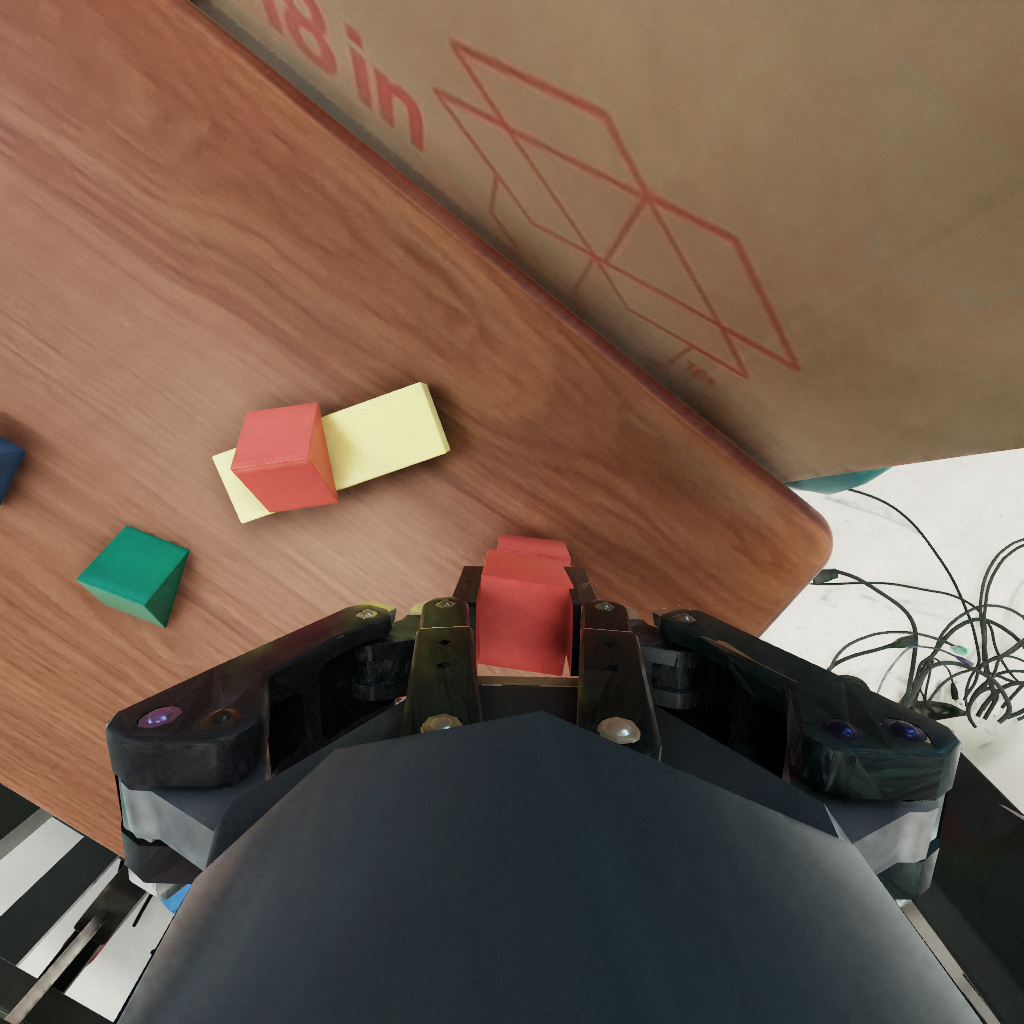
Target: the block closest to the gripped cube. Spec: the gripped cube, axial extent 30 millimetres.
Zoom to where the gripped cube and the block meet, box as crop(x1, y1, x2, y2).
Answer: crop(460, 530, 620, 690)
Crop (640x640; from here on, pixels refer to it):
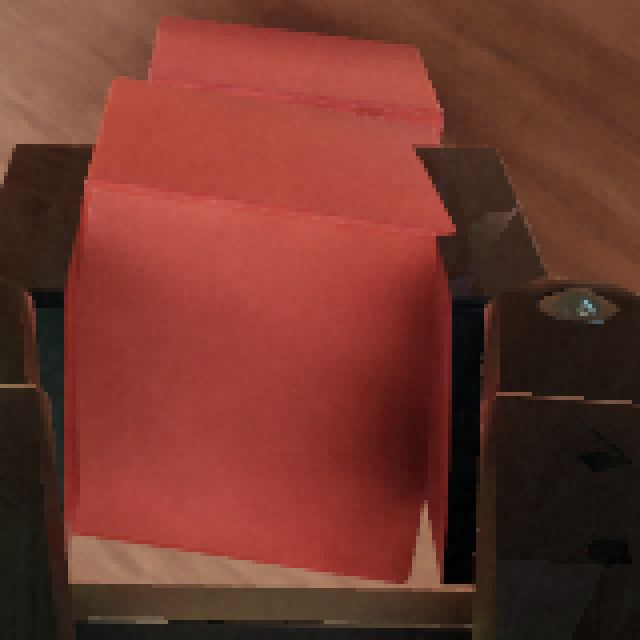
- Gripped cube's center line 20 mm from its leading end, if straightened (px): (251, 335)
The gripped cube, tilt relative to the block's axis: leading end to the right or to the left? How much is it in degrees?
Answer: Right, 0.1°
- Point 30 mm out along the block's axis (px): (283, 367)
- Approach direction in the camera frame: [0.01, -0.18, 0.98]
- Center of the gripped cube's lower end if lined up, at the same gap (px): (278, 284)
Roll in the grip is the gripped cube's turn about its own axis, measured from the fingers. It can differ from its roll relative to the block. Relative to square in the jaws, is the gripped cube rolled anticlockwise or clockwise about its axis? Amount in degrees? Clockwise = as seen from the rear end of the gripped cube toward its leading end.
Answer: Clockwise, 8.2°
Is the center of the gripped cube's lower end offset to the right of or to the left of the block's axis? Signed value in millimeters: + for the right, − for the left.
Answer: -2.5
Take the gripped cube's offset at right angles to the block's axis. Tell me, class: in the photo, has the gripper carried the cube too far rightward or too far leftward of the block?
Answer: It has carried it too far leftward.
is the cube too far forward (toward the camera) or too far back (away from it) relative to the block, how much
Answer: too far forward, 3.3 mm
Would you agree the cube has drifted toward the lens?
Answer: Yes
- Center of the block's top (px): (276, 244)
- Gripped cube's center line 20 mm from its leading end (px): (251, 338)
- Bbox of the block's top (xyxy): [109, 76, 447, 407]
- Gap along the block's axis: 10.9 mm
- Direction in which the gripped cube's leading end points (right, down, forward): [0.01, -0.19, 0.98]
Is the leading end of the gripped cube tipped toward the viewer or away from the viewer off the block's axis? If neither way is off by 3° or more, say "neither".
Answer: neither
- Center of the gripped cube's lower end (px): (250, 251)
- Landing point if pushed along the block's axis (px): (249, 212)
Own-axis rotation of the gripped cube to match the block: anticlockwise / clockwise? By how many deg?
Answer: Anticlockwise, 2.0°
